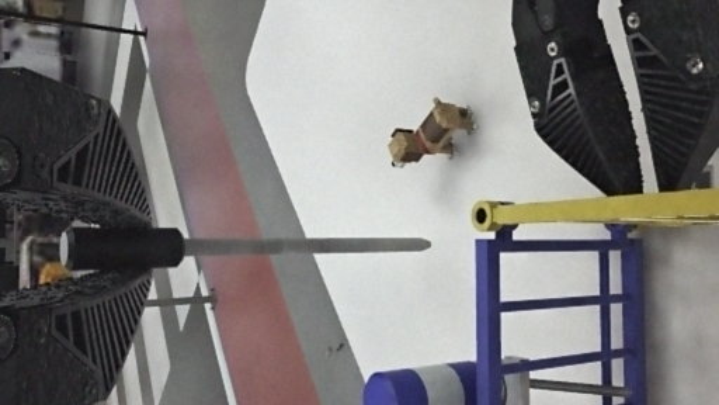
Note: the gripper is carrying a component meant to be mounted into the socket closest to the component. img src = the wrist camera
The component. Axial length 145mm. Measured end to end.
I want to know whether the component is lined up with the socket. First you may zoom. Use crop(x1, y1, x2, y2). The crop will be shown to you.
crop(340, 150, 530, 340)
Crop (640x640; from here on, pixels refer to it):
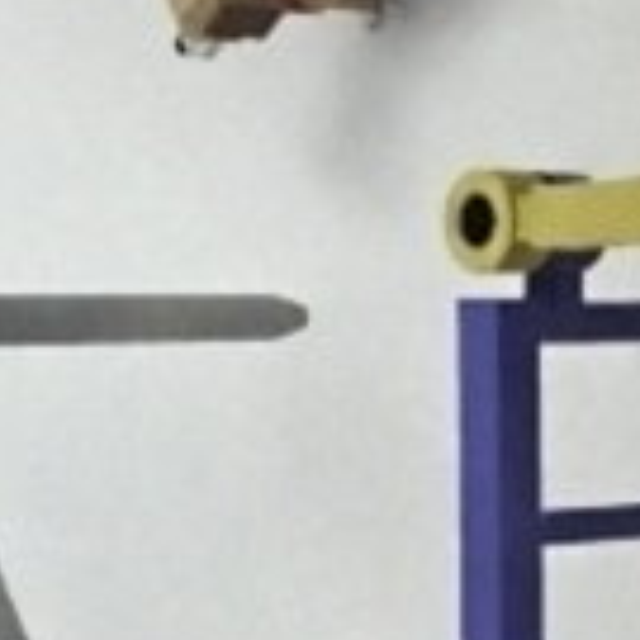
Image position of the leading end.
(300, 317)
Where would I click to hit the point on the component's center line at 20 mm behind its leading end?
(178, 318)
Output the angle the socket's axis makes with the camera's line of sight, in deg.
49
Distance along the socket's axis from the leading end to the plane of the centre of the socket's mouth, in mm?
27.2 mm
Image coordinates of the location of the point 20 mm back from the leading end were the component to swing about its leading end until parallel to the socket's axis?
(167, 318)
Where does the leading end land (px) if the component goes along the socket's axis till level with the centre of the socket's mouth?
(465, 315)
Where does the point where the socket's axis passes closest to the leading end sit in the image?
(311, 217)
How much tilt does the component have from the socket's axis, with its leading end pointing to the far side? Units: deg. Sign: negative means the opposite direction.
6
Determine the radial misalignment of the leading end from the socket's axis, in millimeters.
12.8
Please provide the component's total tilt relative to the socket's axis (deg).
6
